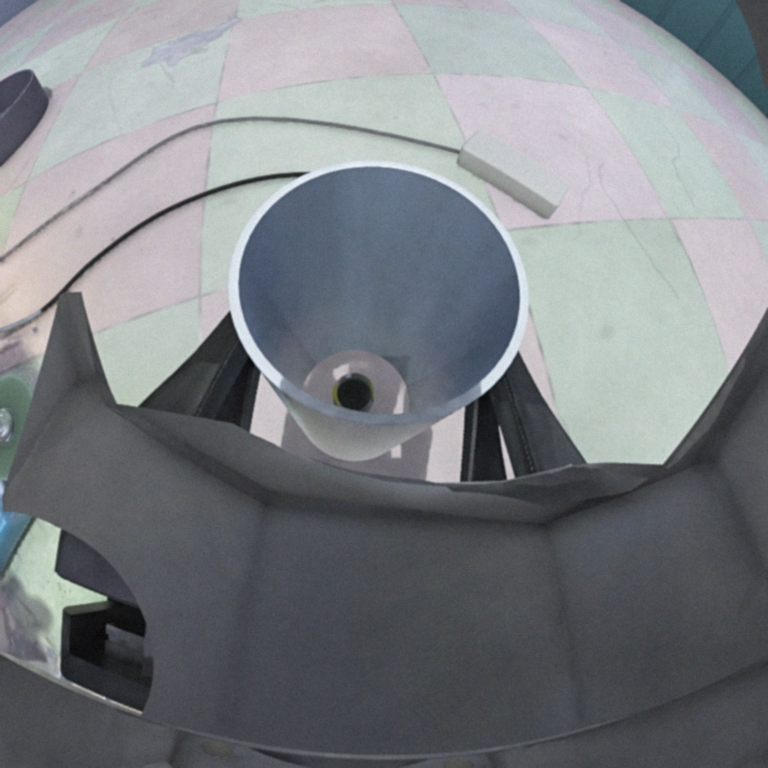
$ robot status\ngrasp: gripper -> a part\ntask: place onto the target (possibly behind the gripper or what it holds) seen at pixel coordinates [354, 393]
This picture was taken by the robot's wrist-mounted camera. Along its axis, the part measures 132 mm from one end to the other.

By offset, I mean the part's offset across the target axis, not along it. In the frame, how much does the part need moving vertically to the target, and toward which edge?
7 mm, toward the top edge
